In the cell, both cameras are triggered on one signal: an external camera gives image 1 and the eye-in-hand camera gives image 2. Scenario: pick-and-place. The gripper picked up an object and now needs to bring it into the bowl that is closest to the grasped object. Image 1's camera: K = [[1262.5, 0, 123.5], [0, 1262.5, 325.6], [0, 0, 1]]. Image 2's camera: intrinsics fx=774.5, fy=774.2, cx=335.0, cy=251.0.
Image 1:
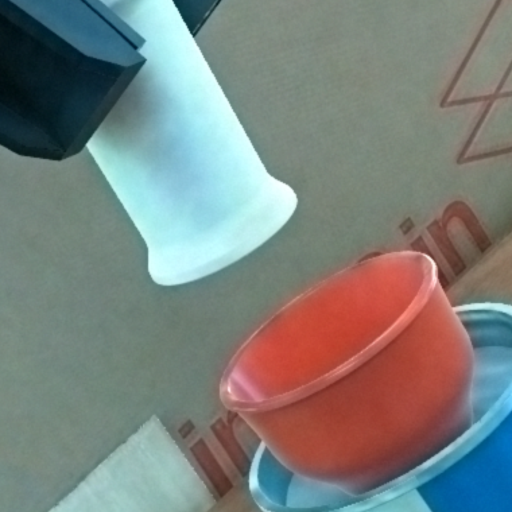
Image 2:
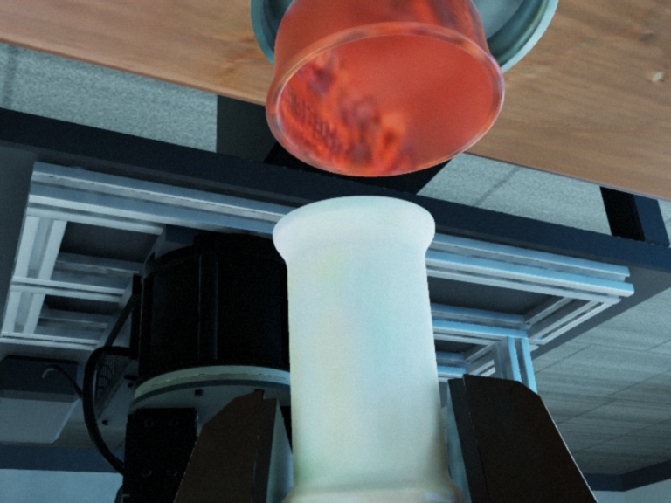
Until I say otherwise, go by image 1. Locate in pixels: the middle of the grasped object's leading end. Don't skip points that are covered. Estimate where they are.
(224, 238)

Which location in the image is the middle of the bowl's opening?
(322, 325)

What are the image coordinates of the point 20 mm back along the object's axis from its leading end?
(168, 143)

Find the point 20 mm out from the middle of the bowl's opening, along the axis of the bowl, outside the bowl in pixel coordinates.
(263, 240)

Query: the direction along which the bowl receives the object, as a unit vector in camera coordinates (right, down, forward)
[0.58, 0.78, 0.25]

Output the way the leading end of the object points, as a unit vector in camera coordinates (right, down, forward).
[0.51, 0.80, 0.33]

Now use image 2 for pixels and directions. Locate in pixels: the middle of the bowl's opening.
(385, 113)

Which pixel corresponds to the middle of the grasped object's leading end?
(353, 230)

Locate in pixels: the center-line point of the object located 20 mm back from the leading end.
(360, 336)

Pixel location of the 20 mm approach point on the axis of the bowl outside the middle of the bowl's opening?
(394, 199)

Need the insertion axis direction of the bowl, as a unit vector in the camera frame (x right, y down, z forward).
[-0.06, -0.88, 0.46]

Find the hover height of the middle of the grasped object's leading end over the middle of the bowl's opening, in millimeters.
26.1

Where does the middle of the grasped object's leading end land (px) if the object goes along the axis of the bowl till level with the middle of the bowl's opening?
(344, 114)

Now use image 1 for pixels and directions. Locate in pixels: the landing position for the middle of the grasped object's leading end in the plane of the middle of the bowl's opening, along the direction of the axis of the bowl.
(303, 351)

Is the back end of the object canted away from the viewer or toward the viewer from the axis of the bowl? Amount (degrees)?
4° toward

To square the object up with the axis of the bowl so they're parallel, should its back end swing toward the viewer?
No

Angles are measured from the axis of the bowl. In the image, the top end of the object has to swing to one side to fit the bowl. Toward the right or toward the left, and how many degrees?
Toward the left, 4°

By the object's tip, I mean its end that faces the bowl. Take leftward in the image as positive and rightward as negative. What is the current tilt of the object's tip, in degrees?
4°

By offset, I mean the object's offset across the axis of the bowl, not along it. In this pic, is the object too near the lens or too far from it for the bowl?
Too near

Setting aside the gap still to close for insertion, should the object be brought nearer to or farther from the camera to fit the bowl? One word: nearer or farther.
farther

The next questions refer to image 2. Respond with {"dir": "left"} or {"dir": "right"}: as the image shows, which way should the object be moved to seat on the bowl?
{"dir": "right"}

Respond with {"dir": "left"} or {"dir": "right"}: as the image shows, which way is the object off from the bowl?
{"dir": "left"}
